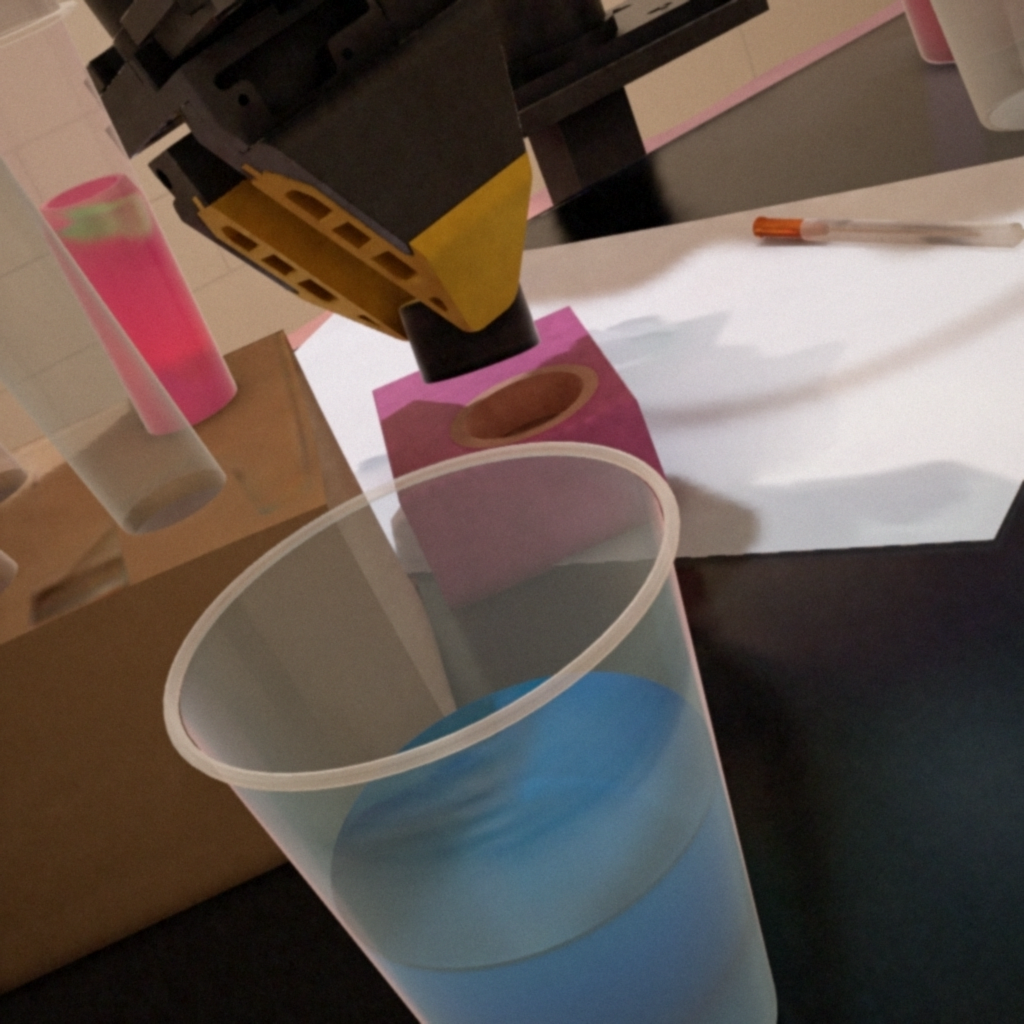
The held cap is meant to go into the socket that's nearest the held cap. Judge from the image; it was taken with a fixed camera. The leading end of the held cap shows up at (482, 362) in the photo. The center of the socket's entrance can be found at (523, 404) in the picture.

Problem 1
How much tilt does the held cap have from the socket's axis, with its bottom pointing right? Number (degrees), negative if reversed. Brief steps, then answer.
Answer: Bottom at (482, 362)
10 mm back along its center line: (468, 324)
If it were straight, that would be at (467, 327)
The difference has a component of 2.3 px right
At about 4.08 px/mm, that's 2.3 / 4.08 = 0.6 mm
Its back end leans asin(0.6 / 10) = 3° that way, so its bottom points left
=> -3

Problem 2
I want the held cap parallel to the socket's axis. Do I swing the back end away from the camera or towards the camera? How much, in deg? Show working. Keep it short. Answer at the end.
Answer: If it were straight, the held cap would be seen about 69° from end-on
It's seen about 85° from end-on
Its back end leans 85 - 69 = 16° away from the camera, so its bottom points towards the camera
=> 16° towards

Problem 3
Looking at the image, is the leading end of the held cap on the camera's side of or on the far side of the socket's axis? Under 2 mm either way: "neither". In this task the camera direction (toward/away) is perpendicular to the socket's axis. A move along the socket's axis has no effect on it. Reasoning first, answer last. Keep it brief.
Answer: Bottom at (482, 362), socket at (523, 404)
Gap along the axis ≈ 12.7 mm
Pushed straight in, it lands at (500, 406)
Its miss has a component of 7.0 px away from the camera
Scale that way ≈ 1.55 px/mm
Offset = 7.0 / 1.55 = 4.5 mm
=> Far side

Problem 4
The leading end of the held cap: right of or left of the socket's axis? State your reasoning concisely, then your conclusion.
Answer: Bottom at (482, 362), socket at (523, 404)
Gap along the axis ≈ 12.7 mm
Pushed straight in, it lands at (500, 406)
Its miss has a component of 21.4 px left
Scale that way ≈ 4.01 px/mm
Offset = 21.4 / 4.01 = 5.3 mm
=> Left

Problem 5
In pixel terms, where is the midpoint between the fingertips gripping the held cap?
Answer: (467, 320)

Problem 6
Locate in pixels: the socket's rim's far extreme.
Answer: (513, 382)

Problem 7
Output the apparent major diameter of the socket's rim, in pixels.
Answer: 127

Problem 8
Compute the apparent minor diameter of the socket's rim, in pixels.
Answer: 50

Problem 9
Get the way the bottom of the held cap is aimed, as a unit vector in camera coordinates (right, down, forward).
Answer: [0.33, 0.92, 0.19]
